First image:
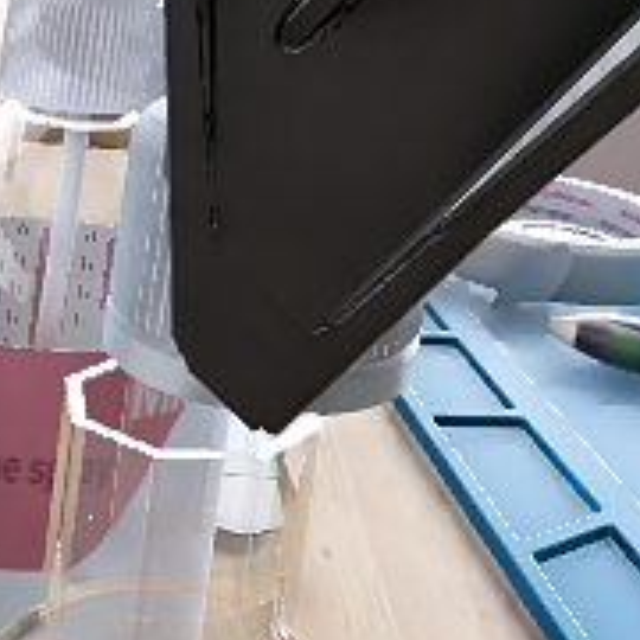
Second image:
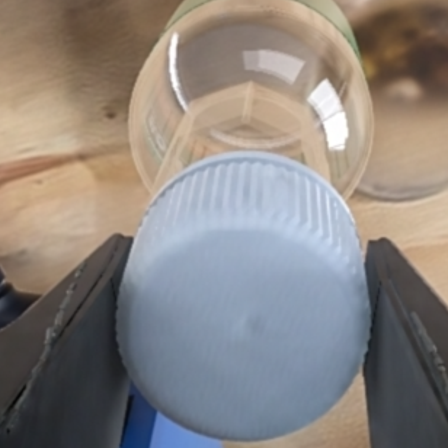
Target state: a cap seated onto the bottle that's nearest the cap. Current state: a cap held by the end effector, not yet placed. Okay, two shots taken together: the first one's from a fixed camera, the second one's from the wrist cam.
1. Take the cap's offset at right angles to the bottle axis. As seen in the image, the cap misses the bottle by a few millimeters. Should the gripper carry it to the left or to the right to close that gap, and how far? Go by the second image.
To the left, 1.8 mm
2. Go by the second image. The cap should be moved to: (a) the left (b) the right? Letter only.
a
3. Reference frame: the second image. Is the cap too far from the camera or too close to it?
Too far from the camera, by 5.9 mm.
